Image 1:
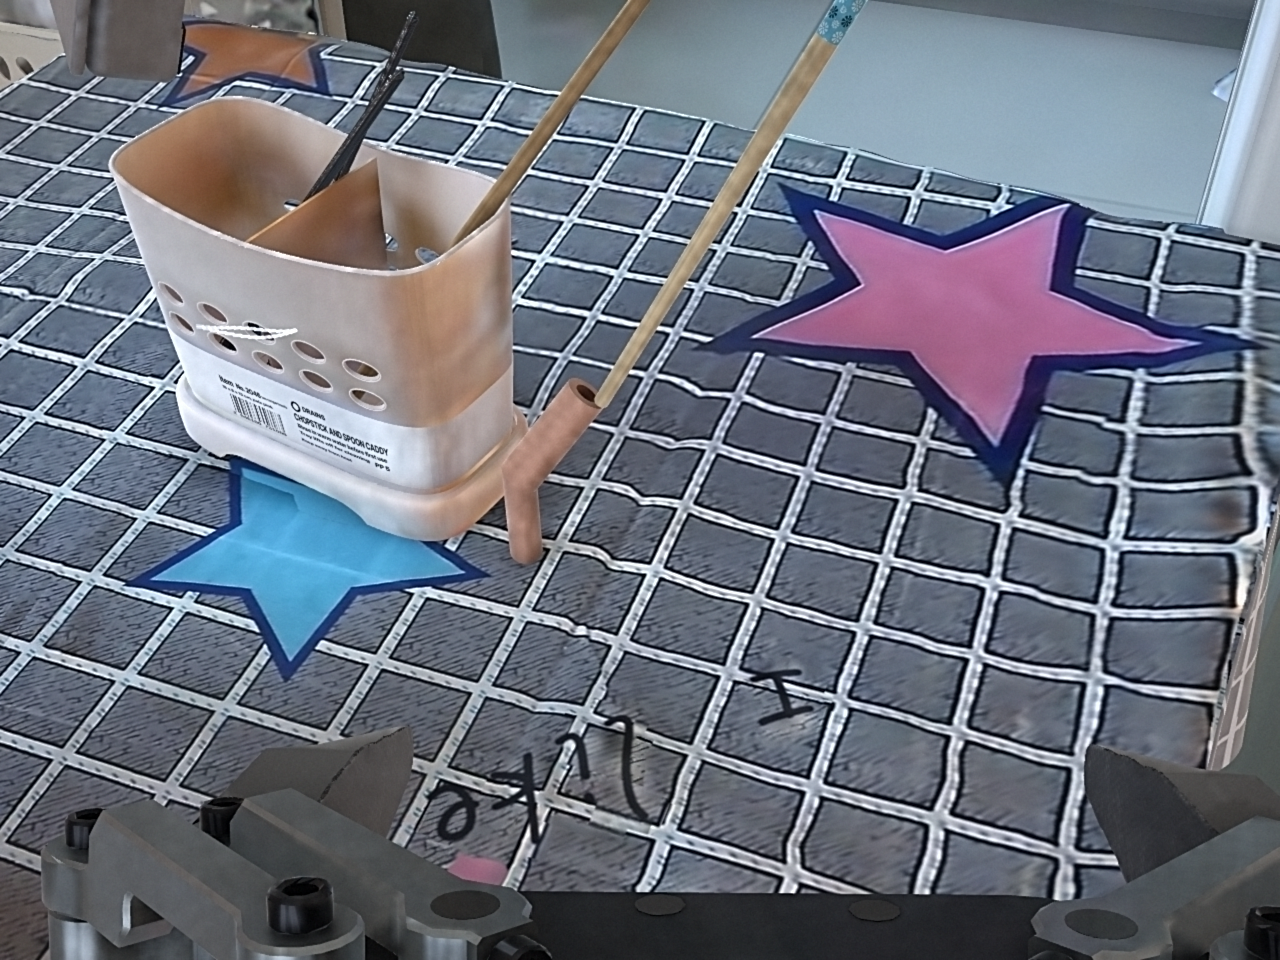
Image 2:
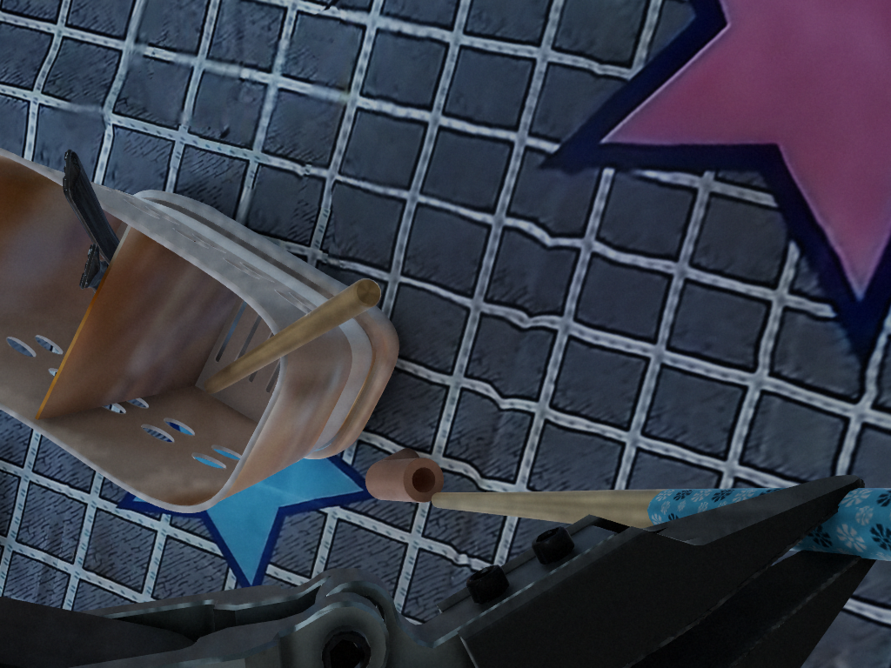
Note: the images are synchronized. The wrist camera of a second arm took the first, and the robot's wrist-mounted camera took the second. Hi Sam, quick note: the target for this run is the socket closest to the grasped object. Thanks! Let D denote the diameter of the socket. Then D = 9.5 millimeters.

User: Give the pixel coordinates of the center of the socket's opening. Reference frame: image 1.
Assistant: (586, 393)

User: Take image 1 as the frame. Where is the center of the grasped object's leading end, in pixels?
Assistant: (599, 403)

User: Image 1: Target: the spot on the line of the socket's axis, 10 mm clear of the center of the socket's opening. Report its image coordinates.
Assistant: (601, 374)

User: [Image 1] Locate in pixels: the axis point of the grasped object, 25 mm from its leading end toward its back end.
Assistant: (631, 352)

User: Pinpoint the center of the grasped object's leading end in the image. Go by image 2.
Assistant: (437, 500)

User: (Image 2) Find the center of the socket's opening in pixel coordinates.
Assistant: (423, 480)

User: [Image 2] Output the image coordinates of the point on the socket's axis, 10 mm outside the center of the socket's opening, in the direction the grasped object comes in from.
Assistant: (433, 480)

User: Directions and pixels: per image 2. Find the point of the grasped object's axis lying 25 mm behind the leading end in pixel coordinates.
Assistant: (457, 501)

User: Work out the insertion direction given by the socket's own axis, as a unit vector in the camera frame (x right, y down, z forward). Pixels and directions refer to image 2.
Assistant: [-0.40, 0.17, 0.90]

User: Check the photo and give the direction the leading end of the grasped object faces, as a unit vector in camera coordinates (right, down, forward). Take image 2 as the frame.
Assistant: [-0.29, 0.18, 0.94]

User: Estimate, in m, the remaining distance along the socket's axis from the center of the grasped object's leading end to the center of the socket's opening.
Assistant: 0.0028 m

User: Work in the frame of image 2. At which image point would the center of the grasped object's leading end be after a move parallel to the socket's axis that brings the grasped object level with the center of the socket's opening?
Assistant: (435, 499)

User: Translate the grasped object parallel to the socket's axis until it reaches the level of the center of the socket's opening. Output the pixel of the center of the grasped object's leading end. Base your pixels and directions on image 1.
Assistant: (595, 409)

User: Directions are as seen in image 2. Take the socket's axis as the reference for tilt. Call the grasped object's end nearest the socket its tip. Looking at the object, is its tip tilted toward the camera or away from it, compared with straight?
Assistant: away

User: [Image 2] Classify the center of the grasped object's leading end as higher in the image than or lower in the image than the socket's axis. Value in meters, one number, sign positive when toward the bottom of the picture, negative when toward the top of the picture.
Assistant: 0.0074

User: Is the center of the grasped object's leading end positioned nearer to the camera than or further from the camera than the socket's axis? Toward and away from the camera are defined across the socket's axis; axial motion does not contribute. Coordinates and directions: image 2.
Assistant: further

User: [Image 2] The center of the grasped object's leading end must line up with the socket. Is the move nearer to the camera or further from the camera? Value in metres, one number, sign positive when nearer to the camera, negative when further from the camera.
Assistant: 0.0049

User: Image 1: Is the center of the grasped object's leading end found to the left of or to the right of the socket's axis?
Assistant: right
